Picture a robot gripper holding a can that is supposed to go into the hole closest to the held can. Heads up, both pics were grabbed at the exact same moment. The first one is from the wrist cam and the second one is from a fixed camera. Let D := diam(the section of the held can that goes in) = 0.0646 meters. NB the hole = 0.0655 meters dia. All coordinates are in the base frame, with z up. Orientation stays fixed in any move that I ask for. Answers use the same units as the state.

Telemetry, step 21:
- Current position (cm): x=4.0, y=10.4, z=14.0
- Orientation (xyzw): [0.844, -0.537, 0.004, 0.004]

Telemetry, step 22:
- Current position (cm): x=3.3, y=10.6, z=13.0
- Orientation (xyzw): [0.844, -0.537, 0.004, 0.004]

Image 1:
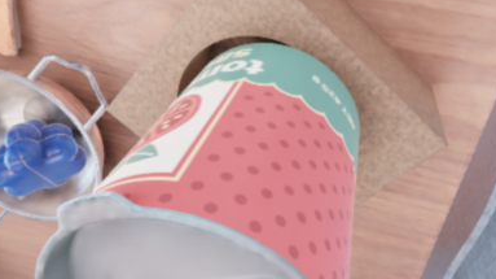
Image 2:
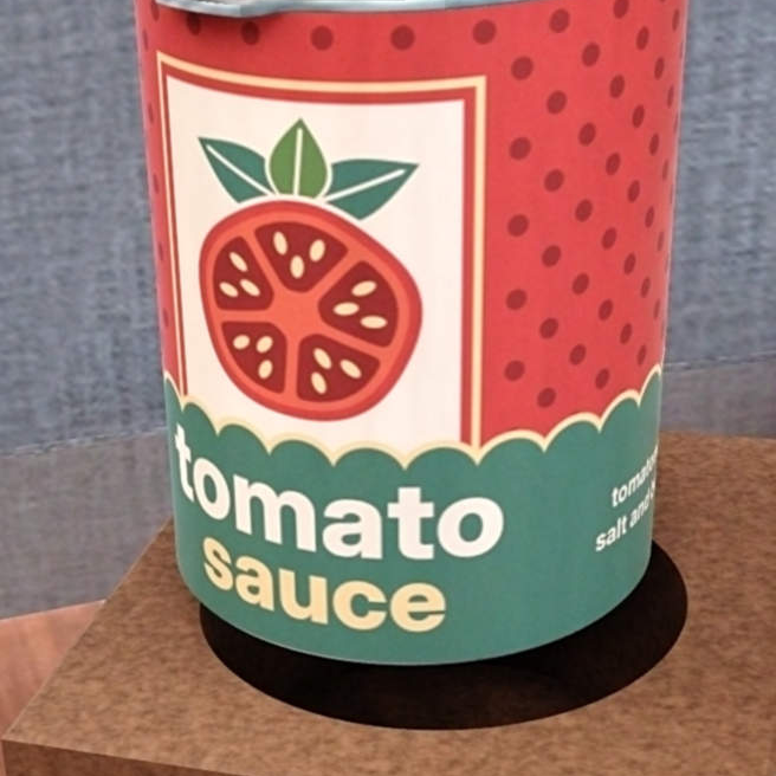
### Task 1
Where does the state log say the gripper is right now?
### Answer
x=3.3, y=10.6, z=13.0

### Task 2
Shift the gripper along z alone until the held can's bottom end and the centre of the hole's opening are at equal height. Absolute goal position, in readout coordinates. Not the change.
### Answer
x=3.3, y=10.6, z=12.5
